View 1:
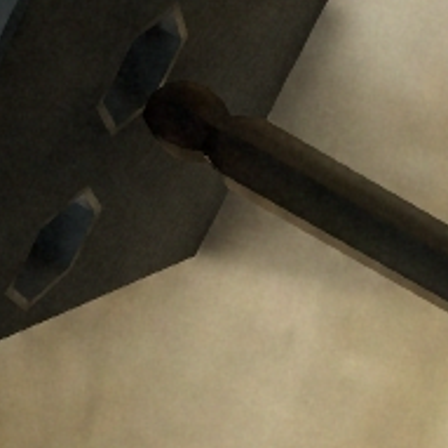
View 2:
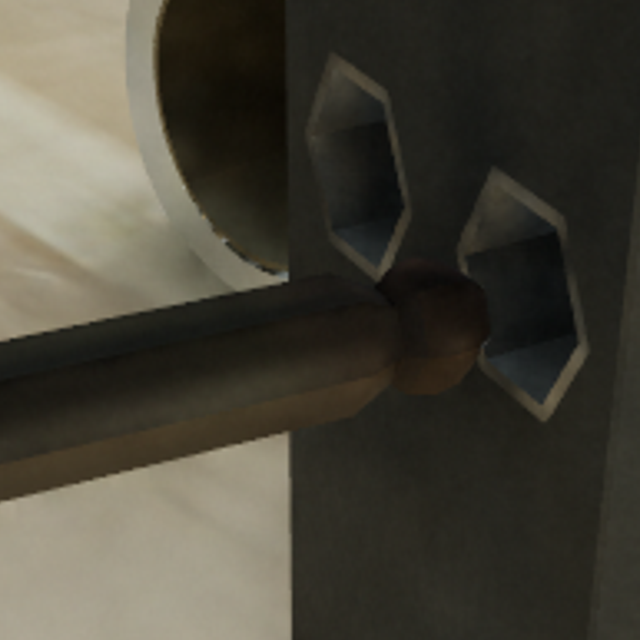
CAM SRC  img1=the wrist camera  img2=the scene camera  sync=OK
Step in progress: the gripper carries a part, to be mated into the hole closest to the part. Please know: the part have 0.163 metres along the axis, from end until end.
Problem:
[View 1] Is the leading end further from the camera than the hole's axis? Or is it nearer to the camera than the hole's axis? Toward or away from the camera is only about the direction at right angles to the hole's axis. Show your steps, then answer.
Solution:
View 1: leading end at [157, 103], hole at [144, 69]
View 2: leading end at [470, 316], hole at [519, 296]
Let g be the gap along the axis, d the offset away from view 1's camera, and s the offset downward in view 1
s ≈ 2.5 mm
In view 1 it looks 2.9 mm out along the axis: 0.96 g + 0.29 d = 2.9
In view 2 it looks 0.4 mm across the axis (down is positive): 0.68 d - 0.73 s = 0.4
Solving: g = 2.0 mm, d = 3.3 mm
Answer: further
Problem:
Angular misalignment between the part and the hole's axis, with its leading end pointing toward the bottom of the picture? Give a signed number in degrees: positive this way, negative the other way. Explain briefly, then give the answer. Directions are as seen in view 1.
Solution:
Leading end at [157, 103]
30 mm back along its center line: [394, 240]
If it were straight, that would be at [396, 241]
The difference has a component of 0.1 px toward the bottom of the picture
At about 8.52 px/mm, that's 0.1 / 8.52 = 0.0 mm
Its tail end leans asin(0.0 / 30) = 0° that way
Answer: 0
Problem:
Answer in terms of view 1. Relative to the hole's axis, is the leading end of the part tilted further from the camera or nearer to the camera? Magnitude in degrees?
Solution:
further, 4°
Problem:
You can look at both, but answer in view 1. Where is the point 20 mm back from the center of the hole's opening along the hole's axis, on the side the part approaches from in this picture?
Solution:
[309, 166]
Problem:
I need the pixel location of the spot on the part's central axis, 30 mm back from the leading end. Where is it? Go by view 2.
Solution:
[89, 400]
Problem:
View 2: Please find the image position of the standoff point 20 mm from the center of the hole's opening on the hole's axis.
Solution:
[270, 366]
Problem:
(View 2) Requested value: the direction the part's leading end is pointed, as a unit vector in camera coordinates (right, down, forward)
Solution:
[0.86, -0.25, 0.46]
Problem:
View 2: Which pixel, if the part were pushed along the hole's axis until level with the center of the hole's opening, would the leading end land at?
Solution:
[493, 309]
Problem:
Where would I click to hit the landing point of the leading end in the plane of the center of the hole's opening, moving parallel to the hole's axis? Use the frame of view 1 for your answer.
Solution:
[141, 93]
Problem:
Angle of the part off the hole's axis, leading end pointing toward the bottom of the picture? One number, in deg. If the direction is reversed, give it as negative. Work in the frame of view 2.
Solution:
+3
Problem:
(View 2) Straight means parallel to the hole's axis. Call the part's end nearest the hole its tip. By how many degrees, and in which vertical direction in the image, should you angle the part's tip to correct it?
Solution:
3° up
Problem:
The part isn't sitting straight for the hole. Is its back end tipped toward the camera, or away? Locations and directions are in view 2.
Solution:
Toward
